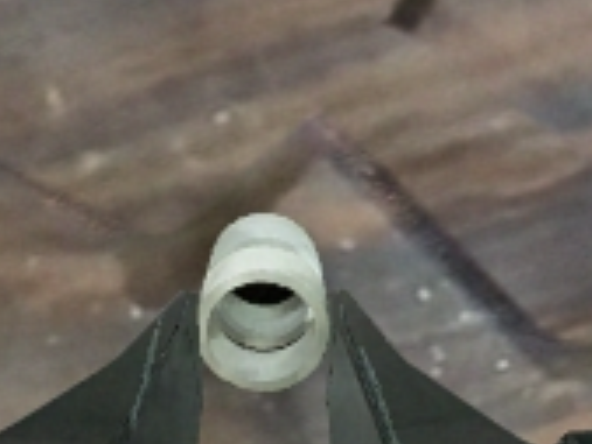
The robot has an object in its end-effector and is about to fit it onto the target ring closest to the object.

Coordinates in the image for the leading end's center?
(263, 305)
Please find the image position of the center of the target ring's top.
(263, 293)
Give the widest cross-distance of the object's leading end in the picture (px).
128
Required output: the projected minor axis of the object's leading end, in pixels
116
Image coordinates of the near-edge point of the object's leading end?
(267, 245)
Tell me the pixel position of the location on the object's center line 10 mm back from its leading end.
(262, 331)
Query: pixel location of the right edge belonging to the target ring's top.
(323, 297)
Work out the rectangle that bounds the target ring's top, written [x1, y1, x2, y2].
[203, 235, 323, 349]
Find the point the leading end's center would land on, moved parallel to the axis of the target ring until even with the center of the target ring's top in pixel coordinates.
(265, 285)
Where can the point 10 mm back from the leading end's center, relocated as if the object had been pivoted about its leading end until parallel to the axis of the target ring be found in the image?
(262, 327)
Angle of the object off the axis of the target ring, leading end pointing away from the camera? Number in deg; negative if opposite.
-4
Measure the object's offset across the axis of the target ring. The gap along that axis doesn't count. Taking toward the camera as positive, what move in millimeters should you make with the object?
-2 mm
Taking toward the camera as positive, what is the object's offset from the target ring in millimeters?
2 mm
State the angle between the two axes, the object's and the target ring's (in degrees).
4
